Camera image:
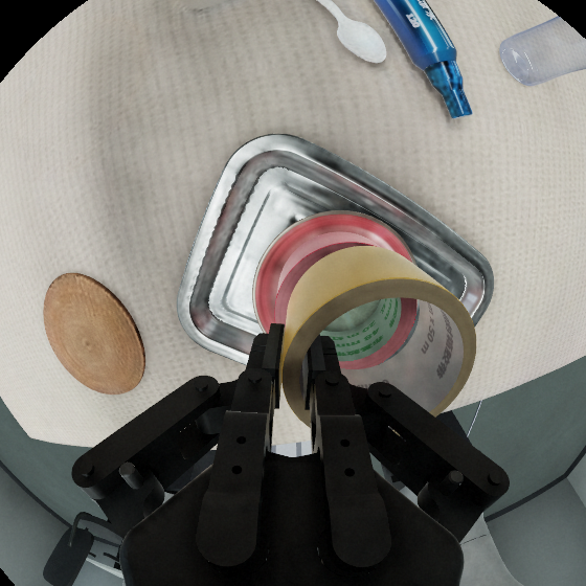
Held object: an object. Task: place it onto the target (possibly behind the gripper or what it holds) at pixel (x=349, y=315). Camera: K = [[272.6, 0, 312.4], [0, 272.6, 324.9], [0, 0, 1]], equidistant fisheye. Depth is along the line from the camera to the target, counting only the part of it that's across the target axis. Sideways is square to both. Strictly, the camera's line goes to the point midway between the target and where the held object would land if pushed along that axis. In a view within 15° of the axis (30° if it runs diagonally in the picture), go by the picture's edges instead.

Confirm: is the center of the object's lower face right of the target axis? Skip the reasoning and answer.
Yes
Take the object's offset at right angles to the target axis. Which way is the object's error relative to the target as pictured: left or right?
Right
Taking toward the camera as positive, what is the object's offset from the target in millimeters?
4 mm
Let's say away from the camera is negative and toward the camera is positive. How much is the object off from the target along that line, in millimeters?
+4 mm
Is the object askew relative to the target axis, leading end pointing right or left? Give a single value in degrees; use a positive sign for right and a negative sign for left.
1
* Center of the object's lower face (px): (361, 319)
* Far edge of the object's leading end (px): (384, 371)
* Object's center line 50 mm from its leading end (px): (383, 369)
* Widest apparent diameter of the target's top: 146 px
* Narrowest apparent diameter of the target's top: 130 px
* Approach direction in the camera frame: [-0.06, -0.46, 0.89]
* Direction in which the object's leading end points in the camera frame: [-0.04, -0.47, 0.88]
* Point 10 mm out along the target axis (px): (351, 322)
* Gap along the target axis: 20 mm
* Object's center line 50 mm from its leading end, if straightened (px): (385, 367)
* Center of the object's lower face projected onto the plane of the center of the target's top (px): (355, 306)
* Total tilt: 2°
